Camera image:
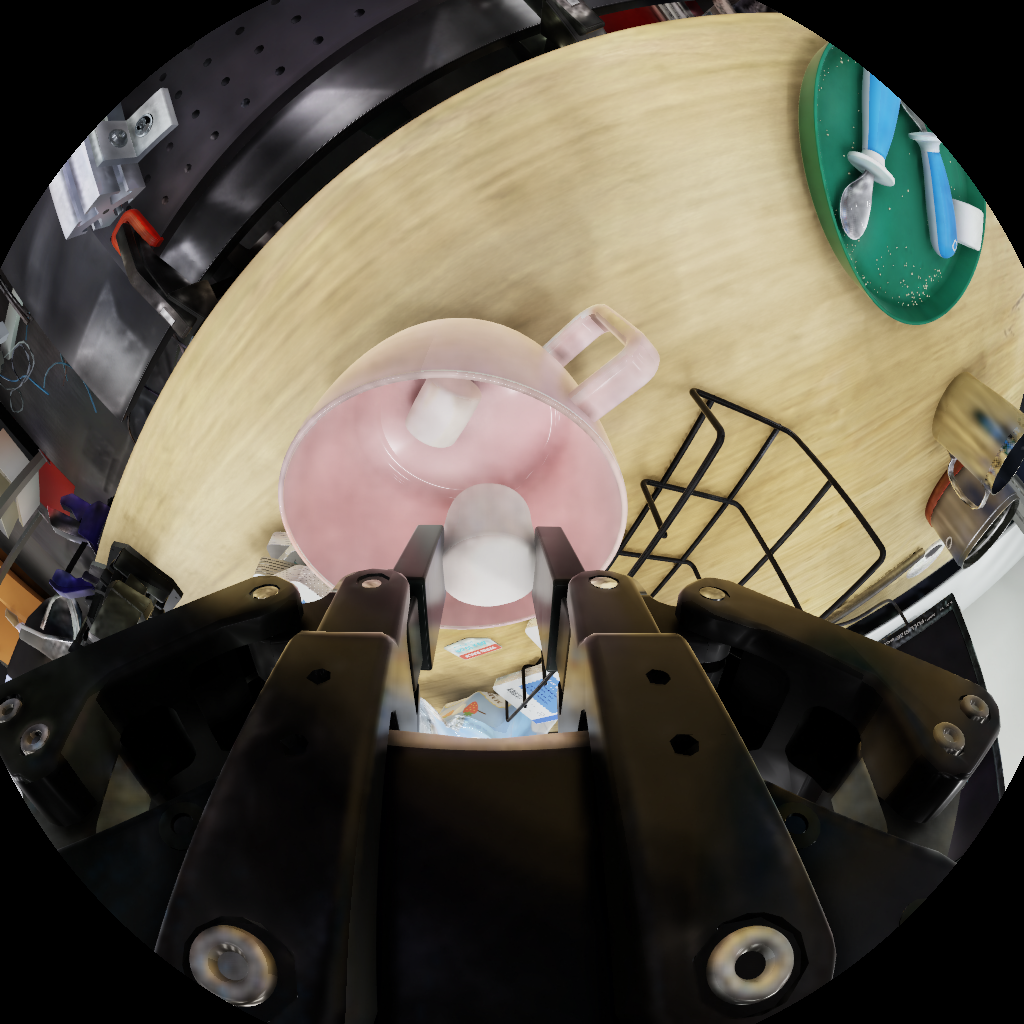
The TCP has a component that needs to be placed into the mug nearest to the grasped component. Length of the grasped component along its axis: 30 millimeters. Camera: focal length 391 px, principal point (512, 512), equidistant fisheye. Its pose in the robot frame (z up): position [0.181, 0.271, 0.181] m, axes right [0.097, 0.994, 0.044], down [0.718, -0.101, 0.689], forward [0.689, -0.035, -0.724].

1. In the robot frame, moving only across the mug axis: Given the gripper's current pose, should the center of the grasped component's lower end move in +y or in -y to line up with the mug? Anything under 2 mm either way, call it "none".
-y

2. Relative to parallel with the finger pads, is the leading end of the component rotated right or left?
left

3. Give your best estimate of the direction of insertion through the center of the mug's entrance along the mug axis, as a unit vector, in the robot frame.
[0.00, 0.00, -1.00]

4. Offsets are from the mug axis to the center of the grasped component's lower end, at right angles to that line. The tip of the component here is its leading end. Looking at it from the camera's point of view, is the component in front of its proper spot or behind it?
front

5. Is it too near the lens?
Yes

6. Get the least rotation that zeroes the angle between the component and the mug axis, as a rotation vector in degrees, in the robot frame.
[2, 12, 0]

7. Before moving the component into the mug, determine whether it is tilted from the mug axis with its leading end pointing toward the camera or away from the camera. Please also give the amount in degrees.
11.8° away

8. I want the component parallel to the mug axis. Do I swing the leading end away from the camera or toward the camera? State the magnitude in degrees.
11.8° toward
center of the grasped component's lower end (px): (487, 516)
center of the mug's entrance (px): (449, 533)
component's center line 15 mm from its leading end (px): (488, 543)
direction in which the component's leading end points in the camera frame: [-0.06, -0.53, 0.85]
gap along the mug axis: 2.9 mm
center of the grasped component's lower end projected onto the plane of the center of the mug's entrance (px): (487, 510)
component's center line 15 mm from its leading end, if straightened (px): (487, 550)
